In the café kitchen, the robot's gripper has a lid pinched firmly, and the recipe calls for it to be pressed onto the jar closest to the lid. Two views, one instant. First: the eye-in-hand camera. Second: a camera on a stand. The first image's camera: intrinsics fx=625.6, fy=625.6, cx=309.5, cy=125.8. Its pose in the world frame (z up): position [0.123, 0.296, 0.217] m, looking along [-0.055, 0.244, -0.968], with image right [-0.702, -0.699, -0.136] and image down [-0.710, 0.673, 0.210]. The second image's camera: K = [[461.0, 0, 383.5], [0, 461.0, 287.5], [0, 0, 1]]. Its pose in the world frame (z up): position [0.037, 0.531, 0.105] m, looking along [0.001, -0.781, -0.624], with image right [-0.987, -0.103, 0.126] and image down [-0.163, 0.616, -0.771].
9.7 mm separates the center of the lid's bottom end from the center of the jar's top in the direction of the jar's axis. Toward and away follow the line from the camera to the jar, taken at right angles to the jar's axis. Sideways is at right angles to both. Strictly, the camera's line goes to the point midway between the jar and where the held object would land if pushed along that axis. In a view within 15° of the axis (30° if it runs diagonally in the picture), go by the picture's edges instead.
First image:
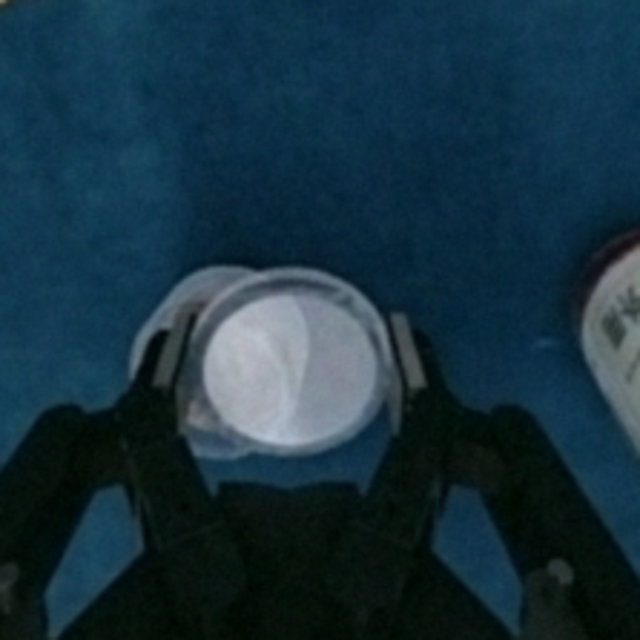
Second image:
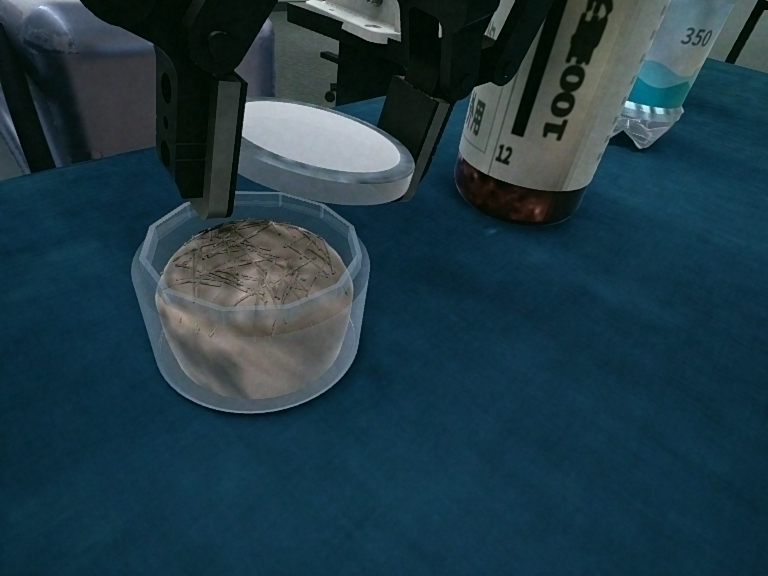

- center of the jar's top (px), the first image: [208, 389]
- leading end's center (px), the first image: [290, 358]
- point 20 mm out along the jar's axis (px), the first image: [189, 429]
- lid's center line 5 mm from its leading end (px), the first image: [289, 368]
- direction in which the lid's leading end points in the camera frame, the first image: [-0.02, -0.25, 0.97]
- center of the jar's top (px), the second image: [256, 241]
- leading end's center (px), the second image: [313, 155]
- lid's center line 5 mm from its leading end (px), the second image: [316, 140]
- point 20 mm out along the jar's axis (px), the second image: [252, 169]
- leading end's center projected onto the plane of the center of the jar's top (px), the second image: [312, 184]
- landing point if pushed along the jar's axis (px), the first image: [295, 341]
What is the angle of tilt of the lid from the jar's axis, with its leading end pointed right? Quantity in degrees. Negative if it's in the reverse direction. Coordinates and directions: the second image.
-9
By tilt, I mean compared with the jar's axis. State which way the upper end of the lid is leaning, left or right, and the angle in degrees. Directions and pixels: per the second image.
Right, 9 degrees
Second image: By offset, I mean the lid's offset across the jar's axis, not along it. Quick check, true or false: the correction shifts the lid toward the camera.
True
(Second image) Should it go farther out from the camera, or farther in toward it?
Farther in toward the camera, 32.8 mm.
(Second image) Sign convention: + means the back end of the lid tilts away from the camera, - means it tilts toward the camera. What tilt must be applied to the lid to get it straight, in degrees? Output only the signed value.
-3
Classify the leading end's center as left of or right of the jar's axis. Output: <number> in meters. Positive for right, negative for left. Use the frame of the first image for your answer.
0.0210
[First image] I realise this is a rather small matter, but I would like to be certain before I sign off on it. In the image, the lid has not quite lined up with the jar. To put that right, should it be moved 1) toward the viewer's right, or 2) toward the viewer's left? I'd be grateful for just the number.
2
